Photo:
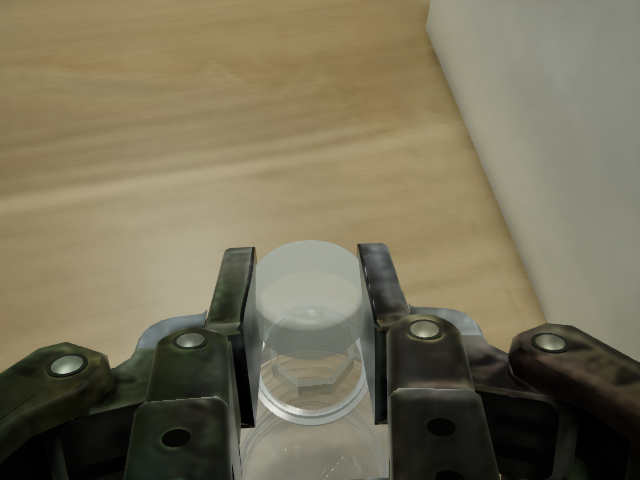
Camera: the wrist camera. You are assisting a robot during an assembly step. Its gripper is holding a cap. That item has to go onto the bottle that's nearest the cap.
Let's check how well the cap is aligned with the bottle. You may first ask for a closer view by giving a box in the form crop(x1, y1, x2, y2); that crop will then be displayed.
crop(220, 230, 430, 440)
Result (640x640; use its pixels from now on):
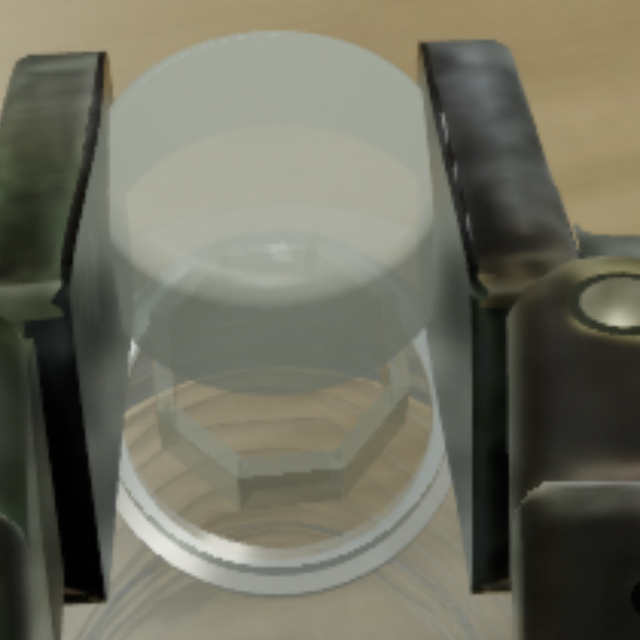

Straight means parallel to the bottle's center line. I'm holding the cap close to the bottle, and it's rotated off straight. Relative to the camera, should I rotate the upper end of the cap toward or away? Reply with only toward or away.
toward

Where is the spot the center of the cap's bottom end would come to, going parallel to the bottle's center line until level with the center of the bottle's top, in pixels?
(275, 292)

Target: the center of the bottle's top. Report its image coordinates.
(278, 350)

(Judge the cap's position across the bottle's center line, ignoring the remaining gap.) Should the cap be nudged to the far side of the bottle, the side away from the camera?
No

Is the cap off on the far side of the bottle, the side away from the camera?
Yes

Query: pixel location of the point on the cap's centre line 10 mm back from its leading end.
(270, 159)

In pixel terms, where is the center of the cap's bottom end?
(275, 252)

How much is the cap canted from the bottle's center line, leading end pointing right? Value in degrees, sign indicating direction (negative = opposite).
1

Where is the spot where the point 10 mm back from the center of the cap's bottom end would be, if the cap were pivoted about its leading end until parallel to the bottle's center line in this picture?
(274, 193)

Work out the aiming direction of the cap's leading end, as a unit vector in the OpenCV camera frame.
[0.03, 0.72, 0.70]

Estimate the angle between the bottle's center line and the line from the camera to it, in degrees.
21°

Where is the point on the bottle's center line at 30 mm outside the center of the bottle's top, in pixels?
(276, 175)
